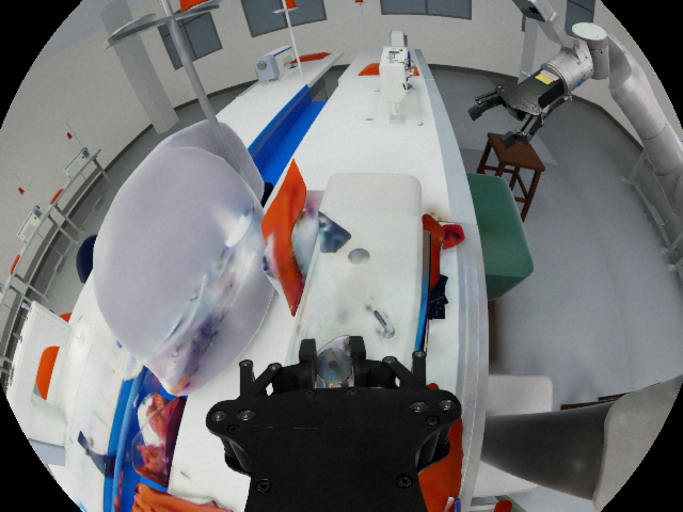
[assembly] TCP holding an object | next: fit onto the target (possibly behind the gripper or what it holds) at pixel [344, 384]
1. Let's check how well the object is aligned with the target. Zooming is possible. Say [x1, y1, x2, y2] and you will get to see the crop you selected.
[280, 340, 390, 450]
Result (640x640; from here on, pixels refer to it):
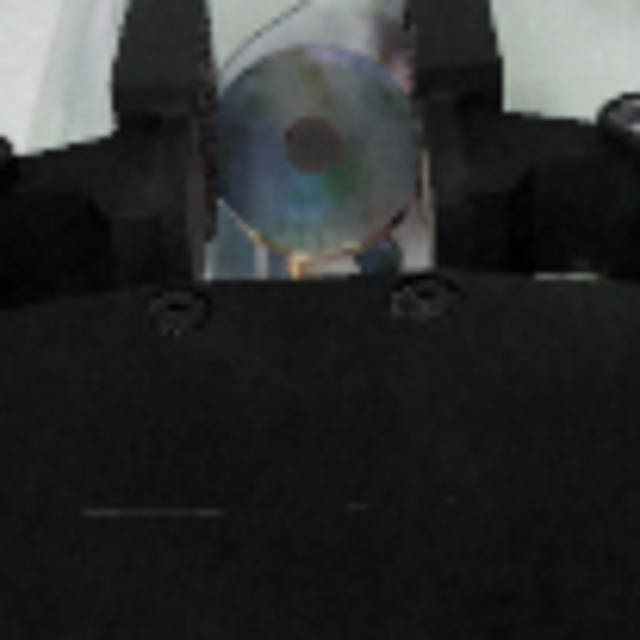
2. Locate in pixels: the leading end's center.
(318, 161)
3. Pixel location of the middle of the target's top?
(377, 256)
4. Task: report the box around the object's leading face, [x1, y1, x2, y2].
[216, 63, 421, 262]
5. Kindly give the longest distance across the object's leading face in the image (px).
206 px
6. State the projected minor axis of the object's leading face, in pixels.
198 px
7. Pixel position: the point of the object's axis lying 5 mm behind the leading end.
(316, 155)
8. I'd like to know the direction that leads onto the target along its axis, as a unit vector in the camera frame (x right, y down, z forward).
[0.15, 0.56, 0.81]
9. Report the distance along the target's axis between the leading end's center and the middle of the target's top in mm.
Hard to tell when looking along the axis: about 18 to 36 mm. A look from the side would help.
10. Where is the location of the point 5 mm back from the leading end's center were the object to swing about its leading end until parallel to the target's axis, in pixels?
(310, 154)
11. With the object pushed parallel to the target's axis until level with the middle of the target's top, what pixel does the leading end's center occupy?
(354, 192)
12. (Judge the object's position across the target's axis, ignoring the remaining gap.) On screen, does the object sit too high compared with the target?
Yes
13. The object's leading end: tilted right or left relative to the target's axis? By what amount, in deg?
Left, 7°
